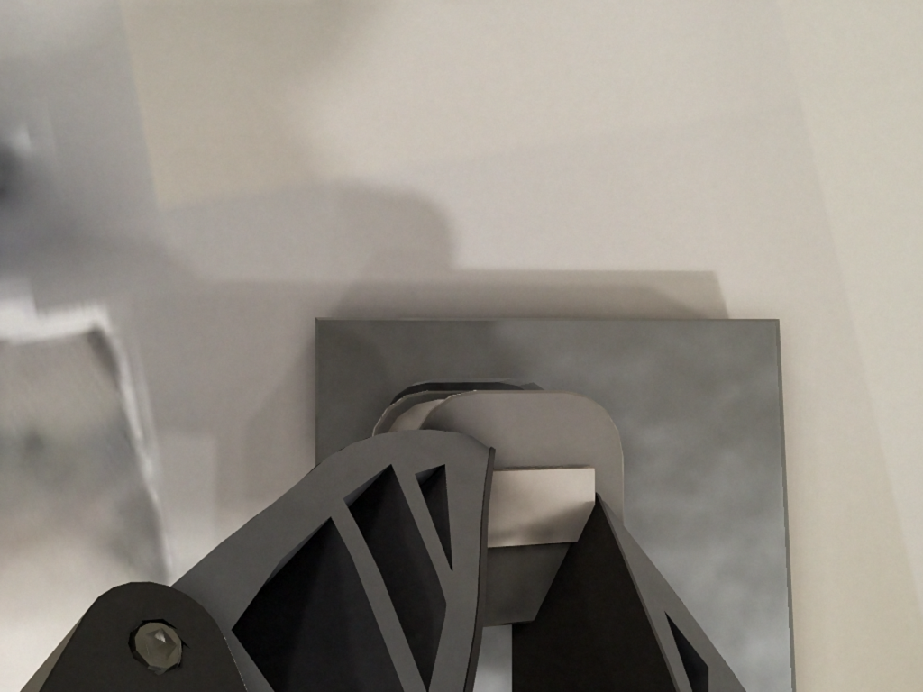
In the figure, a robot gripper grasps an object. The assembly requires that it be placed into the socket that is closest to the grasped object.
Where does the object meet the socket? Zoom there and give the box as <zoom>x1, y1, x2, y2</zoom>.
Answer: <zoom>210, 230, 600, 620</zoom>
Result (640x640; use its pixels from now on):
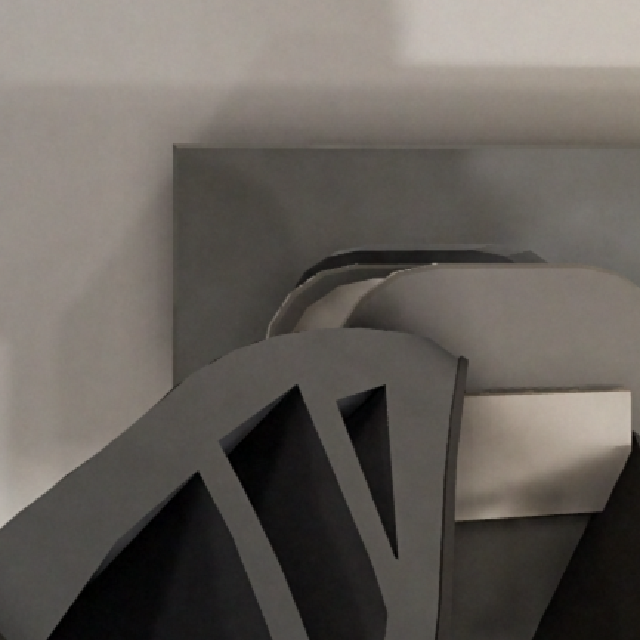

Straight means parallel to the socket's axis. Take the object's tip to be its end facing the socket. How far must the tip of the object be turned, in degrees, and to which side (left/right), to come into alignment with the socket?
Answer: 11 degrees, right

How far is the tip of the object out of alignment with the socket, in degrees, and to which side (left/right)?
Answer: 11 degrees, left

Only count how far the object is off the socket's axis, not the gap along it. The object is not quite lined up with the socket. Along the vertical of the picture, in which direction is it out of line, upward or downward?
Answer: Downward

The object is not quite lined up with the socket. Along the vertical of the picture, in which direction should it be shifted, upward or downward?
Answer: Upward

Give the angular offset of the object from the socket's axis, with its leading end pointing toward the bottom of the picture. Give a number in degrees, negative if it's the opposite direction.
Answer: -2

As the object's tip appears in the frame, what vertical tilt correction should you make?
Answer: Tip tilted down

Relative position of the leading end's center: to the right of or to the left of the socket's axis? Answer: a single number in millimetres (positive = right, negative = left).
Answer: -5.4

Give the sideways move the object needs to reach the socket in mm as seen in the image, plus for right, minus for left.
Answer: +5.4 mm

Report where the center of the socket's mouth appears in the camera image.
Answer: [435, 401]

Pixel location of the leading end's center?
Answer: [417, 425]

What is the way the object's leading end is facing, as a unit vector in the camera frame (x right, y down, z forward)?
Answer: [-0.33, 0.05, 0.94]

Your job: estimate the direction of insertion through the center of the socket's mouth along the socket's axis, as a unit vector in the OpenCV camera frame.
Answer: [-0.14, 0.09, 0.99]

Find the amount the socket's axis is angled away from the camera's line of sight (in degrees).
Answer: 9°

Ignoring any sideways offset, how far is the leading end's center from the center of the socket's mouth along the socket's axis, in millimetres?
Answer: Can't tell exactly when looking along the axis: probably 16 to 32 mm. A look from the side would settle it.

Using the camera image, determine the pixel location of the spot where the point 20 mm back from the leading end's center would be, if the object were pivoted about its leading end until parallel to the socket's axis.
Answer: [458, 444]

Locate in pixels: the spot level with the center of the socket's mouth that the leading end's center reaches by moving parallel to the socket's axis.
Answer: [382, 409]
